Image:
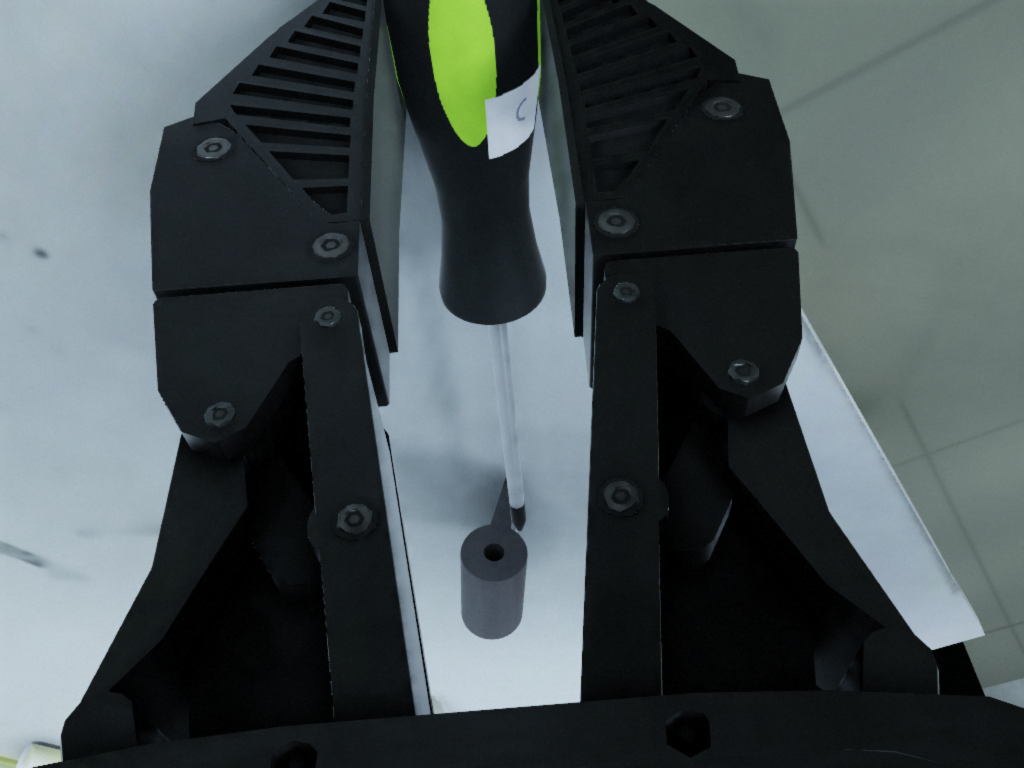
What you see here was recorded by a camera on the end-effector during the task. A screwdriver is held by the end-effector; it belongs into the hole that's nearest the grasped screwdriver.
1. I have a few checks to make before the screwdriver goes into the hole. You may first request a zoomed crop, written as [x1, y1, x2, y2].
[450, 470, 580, 600]
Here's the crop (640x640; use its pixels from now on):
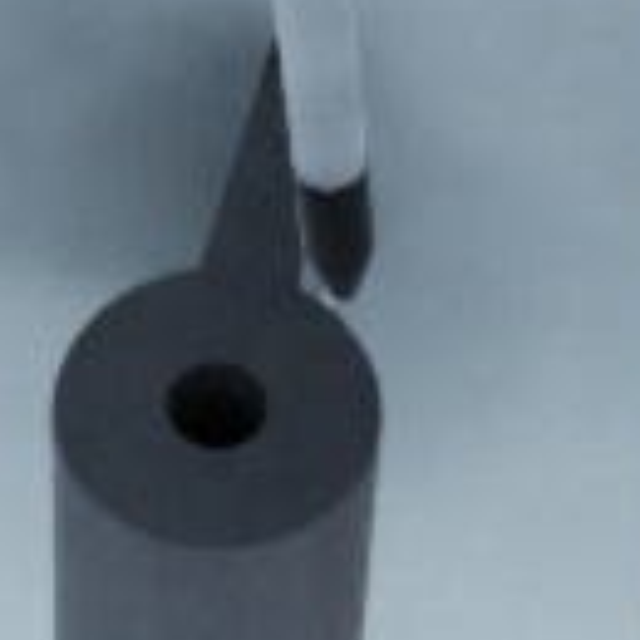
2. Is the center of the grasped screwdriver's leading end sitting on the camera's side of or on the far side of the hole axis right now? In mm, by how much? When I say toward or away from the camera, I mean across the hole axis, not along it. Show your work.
Leading end at (344, 292), hole at (217, 405)
Gap along the axis ≈ 16.5 mm
Pushed straight in, it lands at (333, 432)
Its miss has a component of 21.1 px towards the camera
Scale that way ≈ 13.32 px/mm
Offset = 21.1 / 13.32 = 1.6 mm
Final answer: Camera's side, 1.6 mm
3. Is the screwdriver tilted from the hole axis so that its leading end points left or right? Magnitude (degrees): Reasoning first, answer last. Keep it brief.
Leading end at (344, 292)
20 mm back along its center line: (324, 111)
If it were straight, that would be at (357, 104)
The difference has a component of 33.0 px left
At about 16.97 px/mm, that's 33.0 / 16.97 = 1.9 mm
Its back end leans asin(1.9 / 20) = 5° that way, so its leading end points right
Final answer: Right, 5 deg
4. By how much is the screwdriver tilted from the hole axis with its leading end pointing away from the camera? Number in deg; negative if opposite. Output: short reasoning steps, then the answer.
Leading end at (344, 292)
20 mm back along its center line: (324, 111)
If it were straight, that would be at (357, 104)
The difference has a component of 7.4 px towards the camera
At about 13.92 px/mm, that's 7.4 / 13.92 = 0.5 mm
Its back end leans asin(0.5 / 20) = 1° that way, so its leading end points away from the camera
Final answer: 1
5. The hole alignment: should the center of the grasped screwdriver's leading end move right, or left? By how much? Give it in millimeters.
Left, 7.7 mm
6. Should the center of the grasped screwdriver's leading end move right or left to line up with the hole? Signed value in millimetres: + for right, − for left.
-7.7
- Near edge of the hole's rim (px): (214, 449)
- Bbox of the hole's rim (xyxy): [167, 362, 267, 449]
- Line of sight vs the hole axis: 32 deg
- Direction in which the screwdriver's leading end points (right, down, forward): [0.06, 0.65, 0.75]
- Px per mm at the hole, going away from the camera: 13.3
